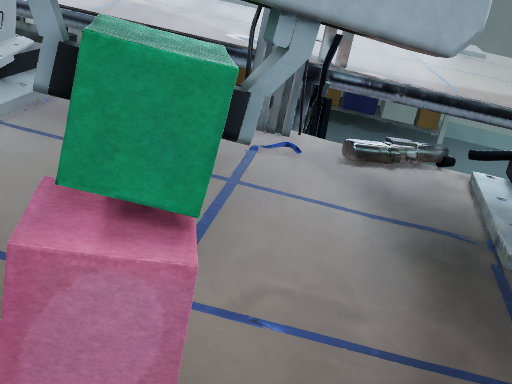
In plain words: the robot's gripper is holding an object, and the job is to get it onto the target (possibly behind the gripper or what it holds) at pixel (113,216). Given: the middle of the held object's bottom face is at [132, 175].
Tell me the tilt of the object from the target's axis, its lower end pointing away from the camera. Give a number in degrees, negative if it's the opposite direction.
-1

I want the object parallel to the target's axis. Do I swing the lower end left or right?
Right

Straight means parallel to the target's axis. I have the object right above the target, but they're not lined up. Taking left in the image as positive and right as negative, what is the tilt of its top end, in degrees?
-6°

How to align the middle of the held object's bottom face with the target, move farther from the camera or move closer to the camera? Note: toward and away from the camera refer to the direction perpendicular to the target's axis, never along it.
Closer

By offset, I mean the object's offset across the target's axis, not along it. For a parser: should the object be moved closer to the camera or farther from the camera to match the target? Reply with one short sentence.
It should be moved closer to the camera.

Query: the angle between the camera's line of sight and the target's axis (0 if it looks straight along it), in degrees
67

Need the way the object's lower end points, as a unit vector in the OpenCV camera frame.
[-0.30, 0.91, 0.30]

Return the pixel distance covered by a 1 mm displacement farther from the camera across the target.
1.2

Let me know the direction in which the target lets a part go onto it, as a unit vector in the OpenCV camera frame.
[-0.20, 0.92, 0.33]

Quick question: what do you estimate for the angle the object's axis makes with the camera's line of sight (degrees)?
71

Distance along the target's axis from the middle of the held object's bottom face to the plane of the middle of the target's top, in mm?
12 mm

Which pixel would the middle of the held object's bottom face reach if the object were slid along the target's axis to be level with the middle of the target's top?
[127, 206]

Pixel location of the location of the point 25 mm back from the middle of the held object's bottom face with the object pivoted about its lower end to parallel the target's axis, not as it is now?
[142, 106]
